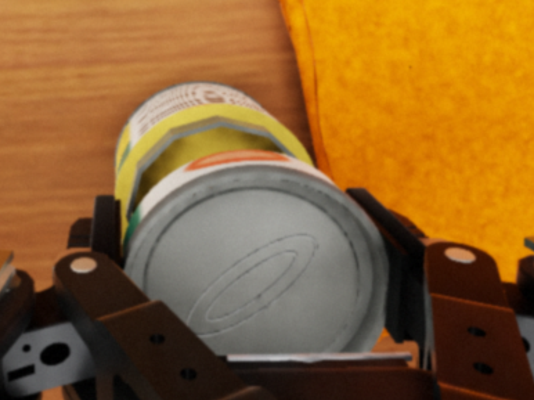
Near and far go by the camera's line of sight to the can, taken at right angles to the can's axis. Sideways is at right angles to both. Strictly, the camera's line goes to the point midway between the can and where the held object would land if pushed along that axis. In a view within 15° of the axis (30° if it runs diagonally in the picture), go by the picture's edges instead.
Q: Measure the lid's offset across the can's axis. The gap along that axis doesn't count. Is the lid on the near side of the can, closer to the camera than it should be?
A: No
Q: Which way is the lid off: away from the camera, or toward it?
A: away
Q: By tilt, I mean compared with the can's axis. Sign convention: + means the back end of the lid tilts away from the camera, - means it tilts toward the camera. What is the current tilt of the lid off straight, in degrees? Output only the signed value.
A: +4.4
